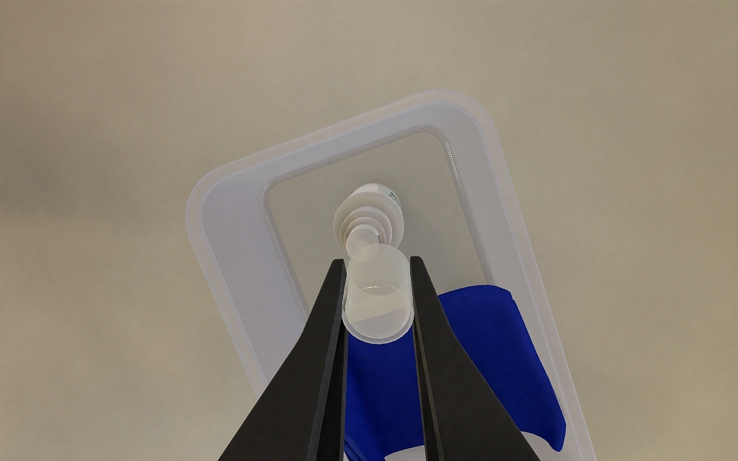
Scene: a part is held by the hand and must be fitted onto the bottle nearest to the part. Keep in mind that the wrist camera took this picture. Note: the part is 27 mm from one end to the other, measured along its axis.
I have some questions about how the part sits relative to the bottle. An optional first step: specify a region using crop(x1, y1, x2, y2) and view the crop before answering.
crop(290, 180, 430, 320)
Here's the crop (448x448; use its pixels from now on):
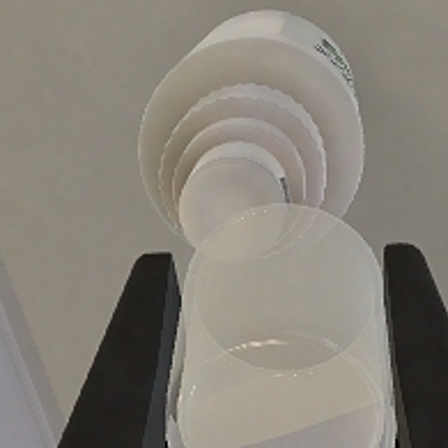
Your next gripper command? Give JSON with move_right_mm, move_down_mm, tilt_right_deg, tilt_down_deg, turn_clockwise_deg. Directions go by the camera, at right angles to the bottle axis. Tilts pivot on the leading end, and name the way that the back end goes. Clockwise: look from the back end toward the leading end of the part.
{"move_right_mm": -7.3, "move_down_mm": -3.6, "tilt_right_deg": -1, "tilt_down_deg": -14, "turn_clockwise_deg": 0}
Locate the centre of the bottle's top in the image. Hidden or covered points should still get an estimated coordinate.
[231, 211]
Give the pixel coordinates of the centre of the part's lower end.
[284, 291]
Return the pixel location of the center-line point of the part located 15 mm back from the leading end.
[282, 365]
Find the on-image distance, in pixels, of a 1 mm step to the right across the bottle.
7.9
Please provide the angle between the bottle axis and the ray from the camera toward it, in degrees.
12
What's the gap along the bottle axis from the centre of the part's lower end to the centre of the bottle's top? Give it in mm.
Unclear from nearly end-on: probably 18 to 36 mm. A look from the side would settle it.
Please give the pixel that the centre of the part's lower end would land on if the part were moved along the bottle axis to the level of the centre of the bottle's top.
[289, 240]
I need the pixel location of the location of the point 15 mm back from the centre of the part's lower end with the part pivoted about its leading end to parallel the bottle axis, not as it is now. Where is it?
[279, 331]
